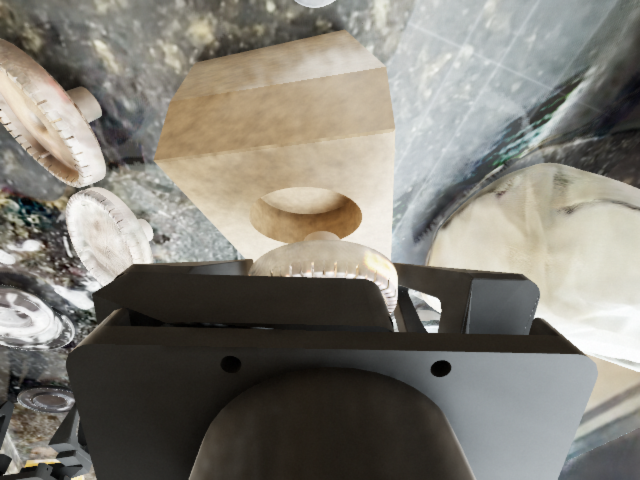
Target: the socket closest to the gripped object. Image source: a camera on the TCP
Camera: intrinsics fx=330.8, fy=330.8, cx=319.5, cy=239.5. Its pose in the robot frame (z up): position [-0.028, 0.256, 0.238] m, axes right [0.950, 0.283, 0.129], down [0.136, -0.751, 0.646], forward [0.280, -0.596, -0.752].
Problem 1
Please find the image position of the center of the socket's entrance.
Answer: [305, 220]
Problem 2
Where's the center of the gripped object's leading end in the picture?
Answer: [321, 241]
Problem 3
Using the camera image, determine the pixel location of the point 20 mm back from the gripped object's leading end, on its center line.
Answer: [322, 275]
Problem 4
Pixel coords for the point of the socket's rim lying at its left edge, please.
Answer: [249, 220]
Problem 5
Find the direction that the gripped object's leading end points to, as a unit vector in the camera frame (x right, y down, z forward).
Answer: [-0.01, -0.81, 0.59]
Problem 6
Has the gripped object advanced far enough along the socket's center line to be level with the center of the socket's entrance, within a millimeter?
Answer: No
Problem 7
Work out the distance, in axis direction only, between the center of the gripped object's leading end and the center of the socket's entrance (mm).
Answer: 13.4 mm
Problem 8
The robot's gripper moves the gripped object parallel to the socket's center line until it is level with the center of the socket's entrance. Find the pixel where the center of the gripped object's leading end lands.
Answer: [321, 219]
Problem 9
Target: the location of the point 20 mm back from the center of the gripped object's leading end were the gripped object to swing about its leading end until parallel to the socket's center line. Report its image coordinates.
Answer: [322, 277]
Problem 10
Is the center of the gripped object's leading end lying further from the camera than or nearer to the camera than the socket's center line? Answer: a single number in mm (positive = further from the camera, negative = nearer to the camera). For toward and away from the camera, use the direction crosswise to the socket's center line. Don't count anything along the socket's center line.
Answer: -1.2
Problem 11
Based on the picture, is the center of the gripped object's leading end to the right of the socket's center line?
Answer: Yes
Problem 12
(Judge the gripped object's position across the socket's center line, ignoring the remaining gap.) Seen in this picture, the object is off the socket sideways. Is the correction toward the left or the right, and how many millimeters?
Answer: Toward the left, 8.5 mm
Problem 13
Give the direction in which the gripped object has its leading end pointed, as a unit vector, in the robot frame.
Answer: [0.05, 0.25, -0.97]
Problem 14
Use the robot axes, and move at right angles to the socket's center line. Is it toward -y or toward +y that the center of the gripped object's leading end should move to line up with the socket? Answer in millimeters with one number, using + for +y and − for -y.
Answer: -3.3
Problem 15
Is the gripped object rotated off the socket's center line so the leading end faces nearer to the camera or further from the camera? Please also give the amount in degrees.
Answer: Further, 9°
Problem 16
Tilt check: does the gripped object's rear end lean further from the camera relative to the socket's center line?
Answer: No
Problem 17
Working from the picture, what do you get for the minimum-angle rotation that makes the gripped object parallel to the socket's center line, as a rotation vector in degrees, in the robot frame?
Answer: [9, 2, 1]
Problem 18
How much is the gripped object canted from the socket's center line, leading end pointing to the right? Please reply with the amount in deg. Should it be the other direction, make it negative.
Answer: 0
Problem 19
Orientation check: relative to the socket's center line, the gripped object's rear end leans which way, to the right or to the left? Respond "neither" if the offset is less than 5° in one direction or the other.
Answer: neither
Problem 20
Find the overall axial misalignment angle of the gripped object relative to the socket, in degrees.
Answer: 9°
